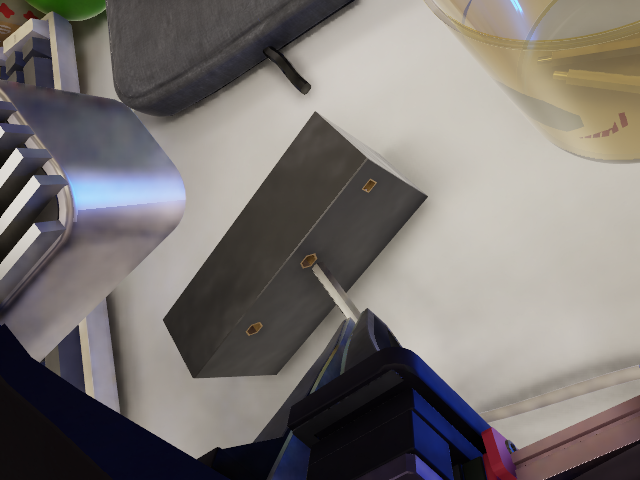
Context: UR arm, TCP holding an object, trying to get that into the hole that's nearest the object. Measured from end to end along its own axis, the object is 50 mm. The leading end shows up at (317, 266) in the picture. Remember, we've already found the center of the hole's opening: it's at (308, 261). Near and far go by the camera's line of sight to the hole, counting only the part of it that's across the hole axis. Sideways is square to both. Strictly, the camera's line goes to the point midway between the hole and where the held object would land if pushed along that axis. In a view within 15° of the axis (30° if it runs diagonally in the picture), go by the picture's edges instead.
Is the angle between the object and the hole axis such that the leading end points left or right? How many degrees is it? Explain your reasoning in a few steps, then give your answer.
Leading end at (317, 266)
20 mm back along its center line: (346, 306)
If it were straight, that would be at (349, 304)
The difference has a component of 3.2 px left
At about 2.86 px/mm, that's 3.2 / 2.86 = 1.1 mm
Its back end leans asin(1.1 / 20) = 3° that way, so its leading end points right
Answer: Right, 3 degrees
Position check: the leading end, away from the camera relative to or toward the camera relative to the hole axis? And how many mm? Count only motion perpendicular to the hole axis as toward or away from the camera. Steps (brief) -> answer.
Leading end at (317, 266), hole at (308, 261)
Gap along the axis ≈ 2.6 mm
Pushed straight in, it lands at (314, 262)
Its miss has a component of 4.0 px away from the camera
Scale that way ≈ 1.43 px/mm
Offset = 4.0 / 1.43 = 2.8 mm
Answer: Away, 2.8 mm
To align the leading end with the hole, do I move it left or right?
Left
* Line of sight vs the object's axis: 60 degrees
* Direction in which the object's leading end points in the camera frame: [-0.51, -0.67, 0.54]
